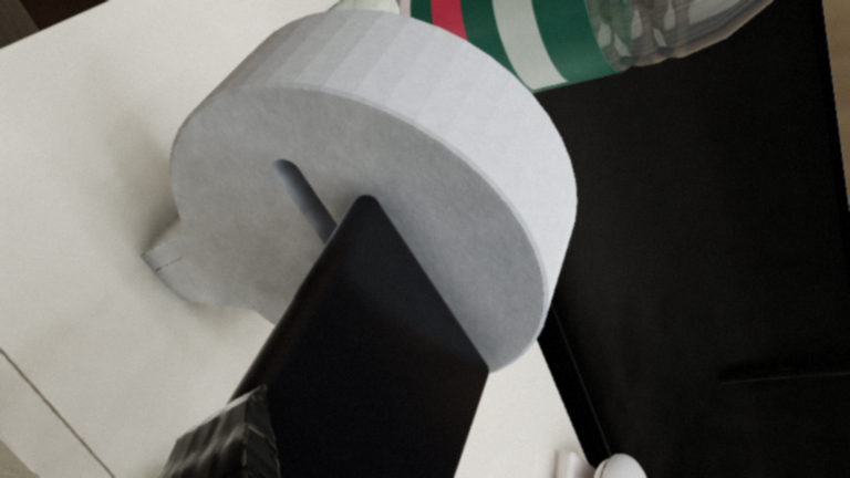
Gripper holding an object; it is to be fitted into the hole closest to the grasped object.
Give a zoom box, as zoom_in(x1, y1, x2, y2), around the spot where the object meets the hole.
zoom_in(170, 28, 620, 478)
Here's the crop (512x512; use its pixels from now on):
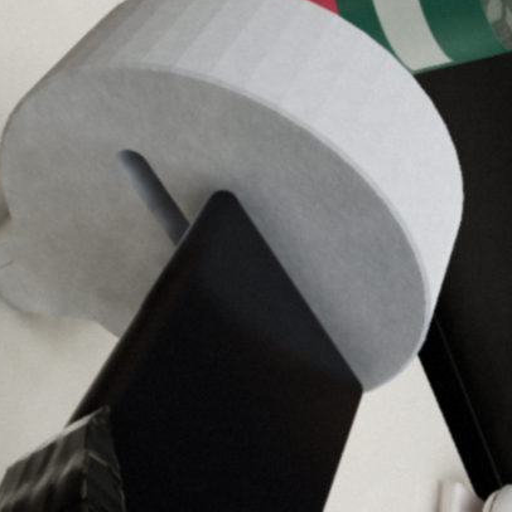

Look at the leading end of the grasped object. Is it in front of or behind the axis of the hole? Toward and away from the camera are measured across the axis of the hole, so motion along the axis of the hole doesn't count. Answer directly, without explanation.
In front

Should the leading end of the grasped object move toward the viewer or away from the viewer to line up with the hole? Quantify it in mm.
Away, 9.9 mm

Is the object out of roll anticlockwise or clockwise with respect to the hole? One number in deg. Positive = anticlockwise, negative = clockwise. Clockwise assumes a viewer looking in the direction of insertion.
2

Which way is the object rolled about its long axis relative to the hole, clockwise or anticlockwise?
Anticlockwise

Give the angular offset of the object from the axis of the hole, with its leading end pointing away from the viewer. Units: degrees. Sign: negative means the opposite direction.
1

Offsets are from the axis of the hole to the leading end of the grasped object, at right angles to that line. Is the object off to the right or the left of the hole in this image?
The right

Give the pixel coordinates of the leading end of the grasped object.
(296, 295)

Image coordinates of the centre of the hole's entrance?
(202, 264)

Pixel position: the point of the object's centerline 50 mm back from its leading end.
(219, 465)

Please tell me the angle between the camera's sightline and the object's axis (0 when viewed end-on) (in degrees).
53°

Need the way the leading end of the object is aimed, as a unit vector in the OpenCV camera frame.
[0.33, -0.68, 0.65]

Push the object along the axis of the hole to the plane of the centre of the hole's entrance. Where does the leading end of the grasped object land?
(299, 289)

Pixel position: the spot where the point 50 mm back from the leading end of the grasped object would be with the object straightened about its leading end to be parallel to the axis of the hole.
(217, 465)
